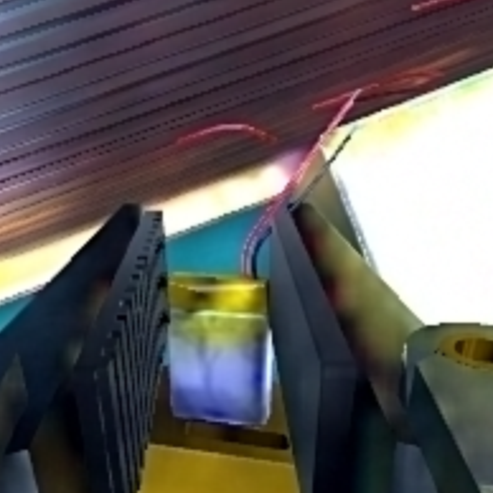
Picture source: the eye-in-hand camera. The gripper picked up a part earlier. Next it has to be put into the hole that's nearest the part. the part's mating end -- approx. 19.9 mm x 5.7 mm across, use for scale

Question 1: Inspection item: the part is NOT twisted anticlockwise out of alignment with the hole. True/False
True

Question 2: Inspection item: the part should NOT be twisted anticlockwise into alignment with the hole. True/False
False

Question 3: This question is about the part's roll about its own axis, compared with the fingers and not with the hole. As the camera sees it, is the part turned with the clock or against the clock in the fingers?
with

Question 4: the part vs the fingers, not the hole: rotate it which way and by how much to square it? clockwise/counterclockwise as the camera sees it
counterclockwise, 15.0°

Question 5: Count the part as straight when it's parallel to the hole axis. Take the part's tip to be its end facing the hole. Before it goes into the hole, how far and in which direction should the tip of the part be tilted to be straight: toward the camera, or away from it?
2.1° toward the camera

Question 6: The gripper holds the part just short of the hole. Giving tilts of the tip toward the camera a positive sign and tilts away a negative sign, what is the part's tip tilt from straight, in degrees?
-2.1°

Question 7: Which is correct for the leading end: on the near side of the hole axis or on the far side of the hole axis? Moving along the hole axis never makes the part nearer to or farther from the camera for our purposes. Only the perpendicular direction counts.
far side

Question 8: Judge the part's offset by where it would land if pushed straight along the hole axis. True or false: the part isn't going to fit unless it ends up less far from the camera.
True

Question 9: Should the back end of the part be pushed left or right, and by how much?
Right, 10.0°
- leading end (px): (220, 417)
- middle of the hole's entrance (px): (237, 435)
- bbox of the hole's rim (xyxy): [183, 419, 290, 451]
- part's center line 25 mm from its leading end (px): (218, 298)
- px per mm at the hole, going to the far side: 2.2
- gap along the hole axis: 1.7 mm
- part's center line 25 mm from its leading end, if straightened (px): (242, 299)
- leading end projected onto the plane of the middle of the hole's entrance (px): (219, 424)
